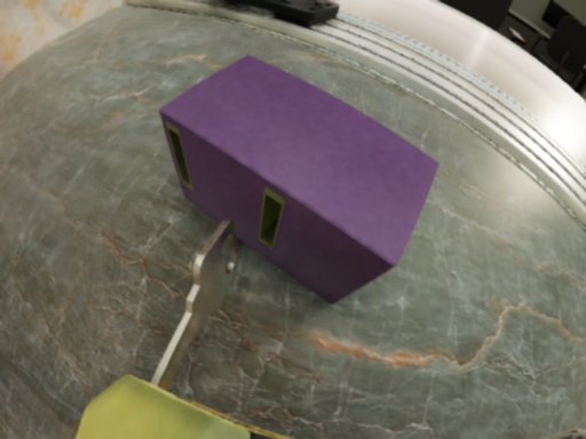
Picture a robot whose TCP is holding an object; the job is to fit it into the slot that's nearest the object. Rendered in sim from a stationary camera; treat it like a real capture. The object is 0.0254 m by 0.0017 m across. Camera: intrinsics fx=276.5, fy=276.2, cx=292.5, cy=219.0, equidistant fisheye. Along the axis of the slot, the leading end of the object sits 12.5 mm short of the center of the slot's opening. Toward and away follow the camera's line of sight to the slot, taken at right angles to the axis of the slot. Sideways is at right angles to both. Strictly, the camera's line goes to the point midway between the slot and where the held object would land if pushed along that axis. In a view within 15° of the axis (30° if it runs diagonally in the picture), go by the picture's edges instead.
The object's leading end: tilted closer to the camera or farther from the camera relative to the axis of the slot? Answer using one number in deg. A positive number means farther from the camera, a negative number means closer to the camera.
16
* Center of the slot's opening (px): x=269, y=223
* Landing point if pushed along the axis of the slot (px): x=262, y=208
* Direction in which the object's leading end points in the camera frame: [0.29, -0.70, 0.65]

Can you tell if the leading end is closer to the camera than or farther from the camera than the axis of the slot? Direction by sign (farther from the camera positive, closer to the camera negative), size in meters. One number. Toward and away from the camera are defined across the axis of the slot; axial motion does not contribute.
-0.005
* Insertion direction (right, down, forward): [0.56, -0.69, 0.46]

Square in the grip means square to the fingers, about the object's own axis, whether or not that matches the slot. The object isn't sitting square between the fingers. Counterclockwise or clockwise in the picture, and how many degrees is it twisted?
Clockwise, 9°

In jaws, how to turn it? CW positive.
-9°

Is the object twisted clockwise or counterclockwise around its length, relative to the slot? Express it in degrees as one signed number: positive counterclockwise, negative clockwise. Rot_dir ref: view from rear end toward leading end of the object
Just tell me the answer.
11

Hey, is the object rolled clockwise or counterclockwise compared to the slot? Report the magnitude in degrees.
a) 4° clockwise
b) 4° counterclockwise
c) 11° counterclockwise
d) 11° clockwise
c
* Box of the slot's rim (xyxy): [259, 193, 282, 245]
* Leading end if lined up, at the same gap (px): x=244, y=253

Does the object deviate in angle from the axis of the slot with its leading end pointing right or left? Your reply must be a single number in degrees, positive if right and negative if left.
-11

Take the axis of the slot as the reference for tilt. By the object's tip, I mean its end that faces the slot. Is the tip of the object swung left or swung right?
It's swung left.
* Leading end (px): x=234, y=239
